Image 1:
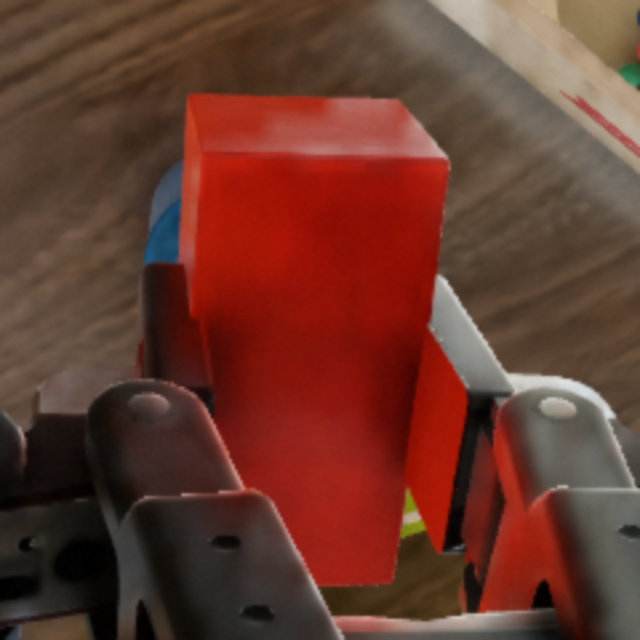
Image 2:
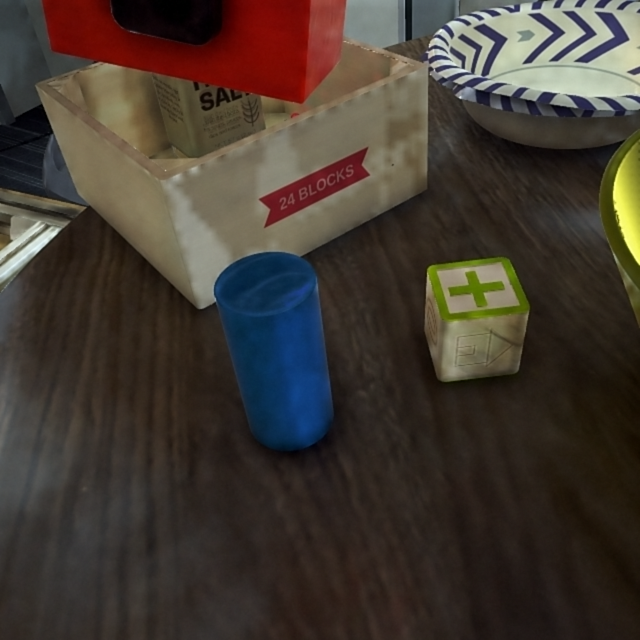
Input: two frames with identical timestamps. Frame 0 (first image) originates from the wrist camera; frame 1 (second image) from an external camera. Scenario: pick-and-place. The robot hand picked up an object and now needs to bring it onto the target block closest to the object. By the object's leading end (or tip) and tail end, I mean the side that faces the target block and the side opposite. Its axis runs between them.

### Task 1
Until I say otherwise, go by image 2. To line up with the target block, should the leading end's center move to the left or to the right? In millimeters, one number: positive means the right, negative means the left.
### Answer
+4.7
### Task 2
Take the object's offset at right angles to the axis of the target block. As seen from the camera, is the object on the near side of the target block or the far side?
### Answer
far
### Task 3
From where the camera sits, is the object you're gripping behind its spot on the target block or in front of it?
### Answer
Behind
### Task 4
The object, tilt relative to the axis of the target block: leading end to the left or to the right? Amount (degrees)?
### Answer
left, 10.2 degrees
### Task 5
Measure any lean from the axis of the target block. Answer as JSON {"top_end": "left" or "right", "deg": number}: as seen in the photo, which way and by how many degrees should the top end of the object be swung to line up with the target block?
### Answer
{"top_end": "left", "deg": 10.2}
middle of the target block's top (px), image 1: [220, 263]
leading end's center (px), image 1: [277, 297]
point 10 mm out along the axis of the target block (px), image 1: [221, 275]
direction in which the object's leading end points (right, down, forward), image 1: [-0.07, -0.20, 0.98]
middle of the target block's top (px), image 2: [264, 281]
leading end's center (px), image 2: [200, 57]
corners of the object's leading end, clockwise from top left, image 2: [48, 52], [117, 17], [341, 61], [302, 106]
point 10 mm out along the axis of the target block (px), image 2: [259, 253]
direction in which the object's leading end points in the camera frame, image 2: [-0.09, 0.75, 0.65]
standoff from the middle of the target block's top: 61.1 mm
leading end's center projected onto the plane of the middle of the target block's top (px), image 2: [244, 265]
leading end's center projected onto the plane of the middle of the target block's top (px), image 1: [254, 220]
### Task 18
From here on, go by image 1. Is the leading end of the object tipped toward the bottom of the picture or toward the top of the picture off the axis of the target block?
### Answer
up
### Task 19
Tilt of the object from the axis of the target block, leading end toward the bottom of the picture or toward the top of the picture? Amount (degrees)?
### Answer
up, 9.5 degrees
